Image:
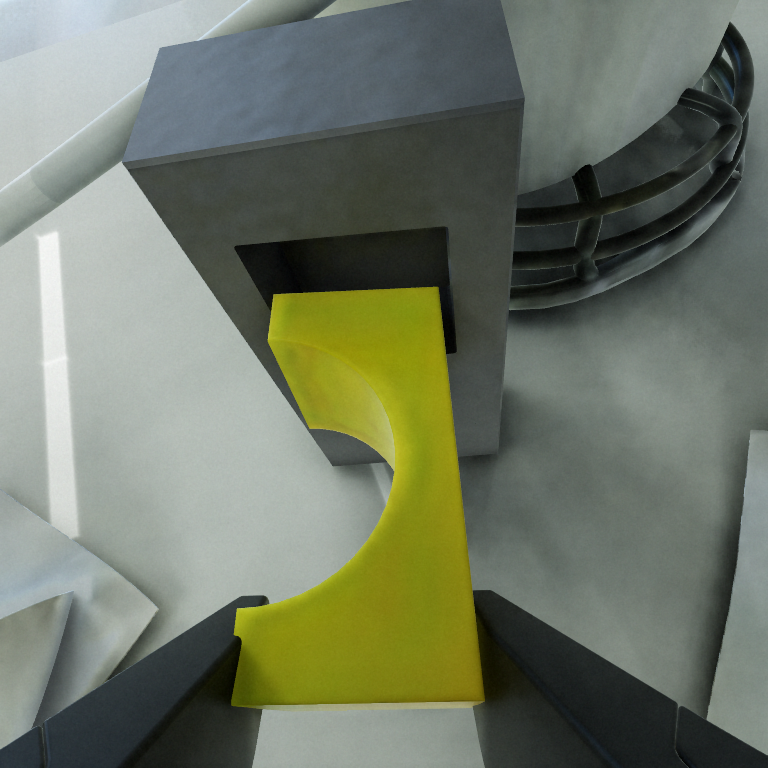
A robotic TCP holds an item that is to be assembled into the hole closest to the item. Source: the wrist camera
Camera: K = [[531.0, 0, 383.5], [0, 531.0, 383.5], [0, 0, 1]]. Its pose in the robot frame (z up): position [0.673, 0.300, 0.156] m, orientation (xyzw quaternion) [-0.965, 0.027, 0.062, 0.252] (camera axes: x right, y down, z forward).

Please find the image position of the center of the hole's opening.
(361, 307)
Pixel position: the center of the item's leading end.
(366, 342)
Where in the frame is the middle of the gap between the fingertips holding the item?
(360, 628)
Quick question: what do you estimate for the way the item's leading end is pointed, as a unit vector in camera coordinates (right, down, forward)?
[-0.02, -0.84, 0.54]
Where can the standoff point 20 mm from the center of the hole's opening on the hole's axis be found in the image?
(361, 405)
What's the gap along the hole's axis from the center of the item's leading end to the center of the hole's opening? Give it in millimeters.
1.3 mm
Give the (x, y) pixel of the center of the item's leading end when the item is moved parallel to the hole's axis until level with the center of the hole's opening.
(366, 336)
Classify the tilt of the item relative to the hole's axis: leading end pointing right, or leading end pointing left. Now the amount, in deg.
0°
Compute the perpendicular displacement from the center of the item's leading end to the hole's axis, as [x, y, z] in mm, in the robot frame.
[0.6, 0.0, 9.5]
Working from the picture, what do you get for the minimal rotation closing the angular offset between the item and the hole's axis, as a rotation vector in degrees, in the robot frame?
[3, 0, 0]
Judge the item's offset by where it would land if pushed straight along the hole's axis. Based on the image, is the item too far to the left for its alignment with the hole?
No
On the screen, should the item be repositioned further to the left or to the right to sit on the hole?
It should be repositioned further to the left.
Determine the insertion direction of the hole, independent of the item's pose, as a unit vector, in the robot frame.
[0.00, 1.00, 0.00]
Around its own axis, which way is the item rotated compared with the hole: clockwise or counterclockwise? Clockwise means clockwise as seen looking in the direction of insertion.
clockwise
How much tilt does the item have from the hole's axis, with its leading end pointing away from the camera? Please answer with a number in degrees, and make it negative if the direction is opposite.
3
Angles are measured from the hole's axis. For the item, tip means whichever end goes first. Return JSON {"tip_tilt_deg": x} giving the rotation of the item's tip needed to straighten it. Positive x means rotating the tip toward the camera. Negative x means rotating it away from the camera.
{"tip_tilt_deg": 3}
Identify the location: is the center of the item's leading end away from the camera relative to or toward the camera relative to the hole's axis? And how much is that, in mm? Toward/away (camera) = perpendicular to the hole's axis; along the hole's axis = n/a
9.5 mm away
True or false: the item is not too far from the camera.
False
